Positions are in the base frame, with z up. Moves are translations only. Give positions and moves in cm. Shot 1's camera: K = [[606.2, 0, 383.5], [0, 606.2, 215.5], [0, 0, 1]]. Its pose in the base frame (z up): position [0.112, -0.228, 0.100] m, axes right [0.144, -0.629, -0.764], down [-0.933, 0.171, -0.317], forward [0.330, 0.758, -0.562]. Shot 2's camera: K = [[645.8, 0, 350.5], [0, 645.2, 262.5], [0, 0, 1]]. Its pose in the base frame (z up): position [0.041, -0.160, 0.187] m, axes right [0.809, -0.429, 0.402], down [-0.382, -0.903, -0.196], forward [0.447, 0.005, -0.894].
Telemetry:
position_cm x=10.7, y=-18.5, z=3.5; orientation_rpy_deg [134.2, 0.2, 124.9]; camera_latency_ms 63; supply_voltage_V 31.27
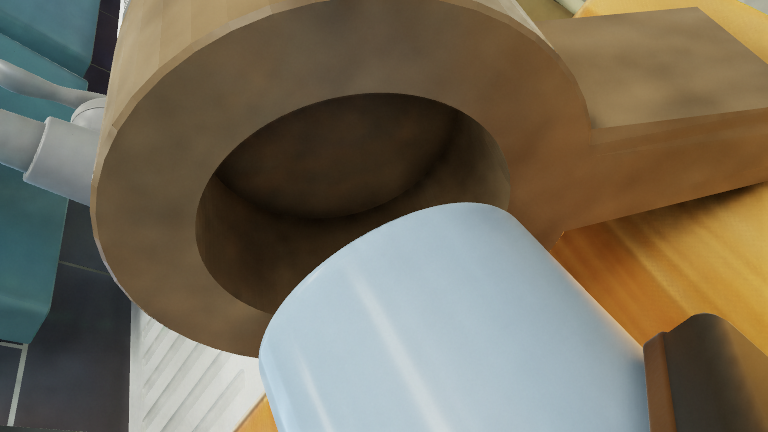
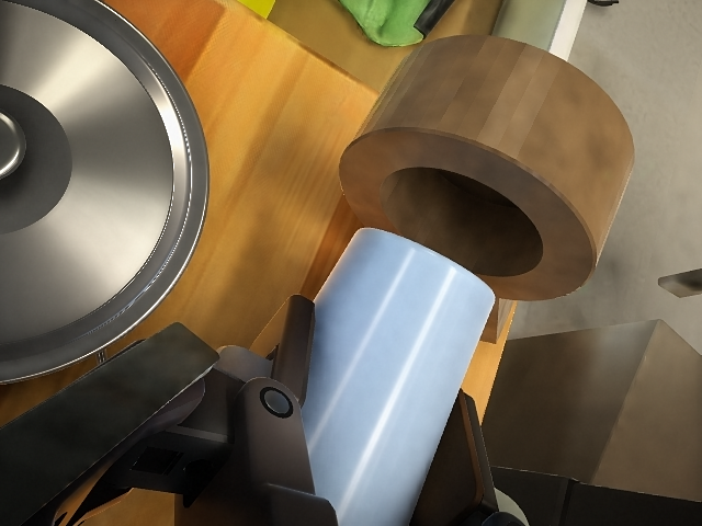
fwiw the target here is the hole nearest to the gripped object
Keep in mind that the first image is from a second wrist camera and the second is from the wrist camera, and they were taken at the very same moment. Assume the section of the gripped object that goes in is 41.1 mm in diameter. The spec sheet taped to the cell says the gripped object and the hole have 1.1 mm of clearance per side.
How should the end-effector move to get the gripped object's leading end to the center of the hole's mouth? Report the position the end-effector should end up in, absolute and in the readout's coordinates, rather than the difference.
x=11.7, y=-18.0, z=3.9
